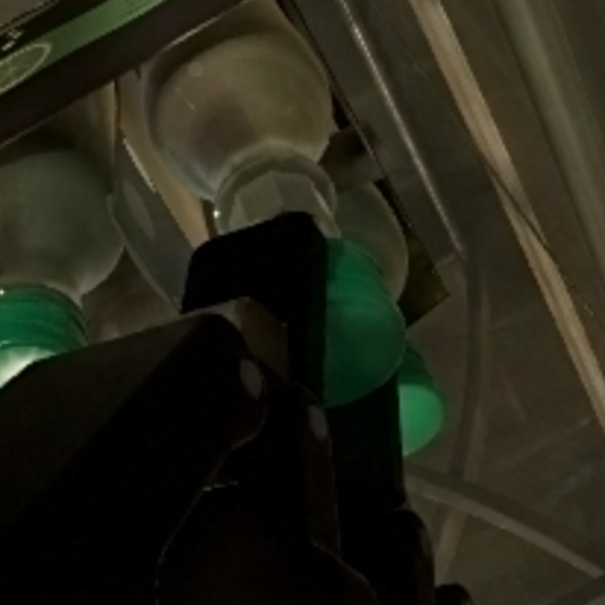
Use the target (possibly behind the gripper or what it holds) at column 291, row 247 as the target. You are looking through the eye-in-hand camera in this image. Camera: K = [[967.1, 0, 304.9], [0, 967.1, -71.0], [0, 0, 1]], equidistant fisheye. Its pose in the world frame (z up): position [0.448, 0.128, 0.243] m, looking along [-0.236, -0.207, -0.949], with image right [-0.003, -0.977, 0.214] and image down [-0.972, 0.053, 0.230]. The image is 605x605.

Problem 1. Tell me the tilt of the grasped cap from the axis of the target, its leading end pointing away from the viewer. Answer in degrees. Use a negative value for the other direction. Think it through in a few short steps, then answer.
If it were straight, the grasped cap would be seen about 37° from end-on
It's seen about 41° from end-on
Its rear end leans 41 - 37 = 4° away from the viewer, so its leading end points toward the viewer
Final answer: -4

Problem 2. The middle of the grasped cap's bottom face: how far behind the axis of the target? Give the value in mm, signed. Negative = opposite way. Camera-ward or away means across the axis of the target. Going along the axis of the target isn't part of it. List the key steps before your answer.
Leading end at (310, 293), target at (291, 247)
Gap along the axis ≈ 22.6 mm
Pushed straight on, it lands at (284, 228)
Its miss has a component of 20.5 px toward the viewer
Scale that way ≈ 4.26 px/mm
Offset = 20.5 / 4.26 = 4.8 mm
Final answer: -4.8

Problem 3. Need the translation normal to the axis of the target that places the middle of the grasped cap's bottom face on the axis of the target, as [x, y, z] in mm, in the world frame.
[-4.6, -1.3, 0.0]

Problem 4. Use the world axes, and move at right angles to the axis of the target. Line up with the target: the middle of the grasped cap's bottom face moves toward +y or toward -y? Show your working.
Move to the right ≈ -0.1 mm, along [0.29, -0.96, 0.00]
Move away from the viewer ≈ 4.8 mm, along [-0.96, -0.29, 0.00]
y: -0.1 × -0.96 + 4.8 × -0.29 = -1.3 mm
Final answer: -y
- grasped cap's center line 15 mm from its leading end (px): (330, 350)
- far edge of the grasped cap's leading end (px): (329, 342)
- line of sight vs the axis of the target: 34°
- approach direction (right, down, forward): [-0.21, -0.23, 0.95]
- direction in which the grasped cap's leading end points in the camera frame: [-0.22, -0.30, 0.93]
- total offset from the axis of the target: 4.8 mm
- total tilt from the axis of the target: 4°
